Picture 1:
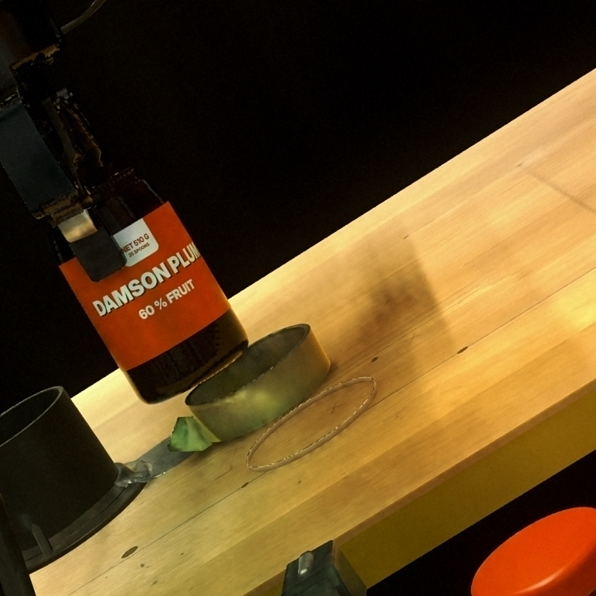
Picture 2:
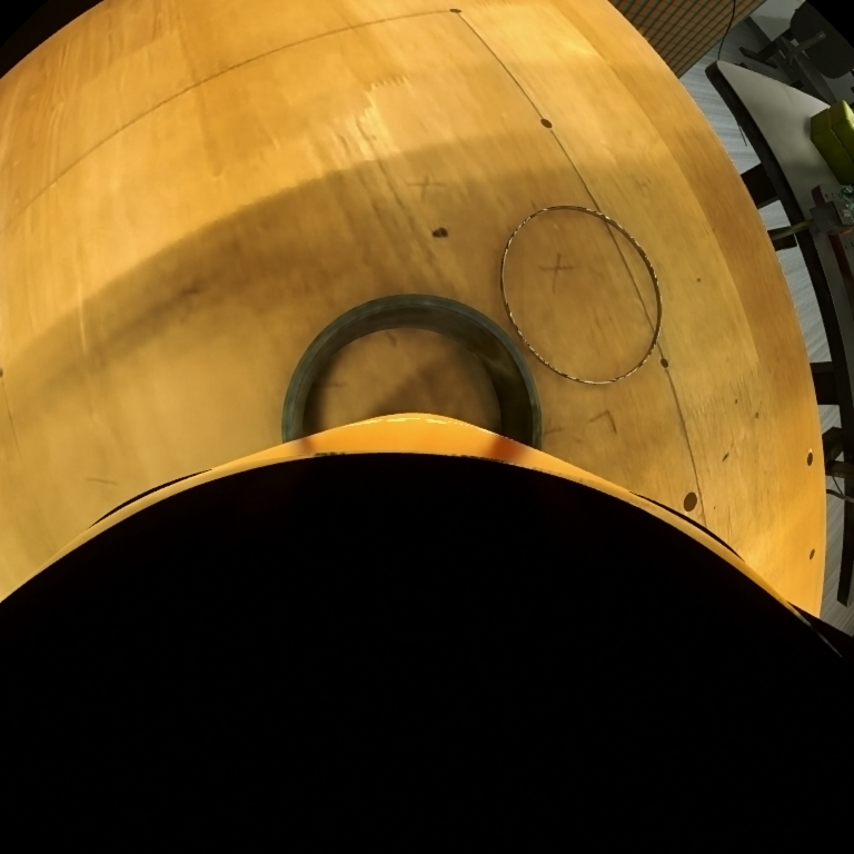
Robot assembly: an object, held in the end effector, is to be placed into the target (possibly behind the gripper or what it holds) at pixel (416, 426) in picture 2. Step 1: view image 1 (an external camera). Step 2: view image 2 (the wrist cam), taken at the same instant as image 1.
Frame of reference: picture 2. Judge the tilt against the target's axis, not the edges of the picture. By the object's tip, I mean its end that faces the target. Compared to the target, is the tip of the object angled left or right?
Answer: Right.
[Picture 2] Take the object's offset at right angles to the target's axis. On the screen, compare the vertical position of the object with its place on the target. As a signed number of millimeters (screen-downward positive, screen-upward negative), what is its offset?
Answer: +32 mm
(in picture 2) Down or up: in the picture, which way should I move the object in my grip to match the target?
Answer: up
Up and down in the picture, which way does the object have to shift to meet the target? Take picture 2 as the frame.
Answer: Up
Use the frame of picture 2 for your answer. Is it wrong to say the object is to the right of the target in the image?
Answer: Yes
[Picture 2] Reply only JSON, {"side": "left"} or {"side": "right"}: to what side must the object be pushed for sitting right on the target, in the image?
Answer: {"side": "right"}
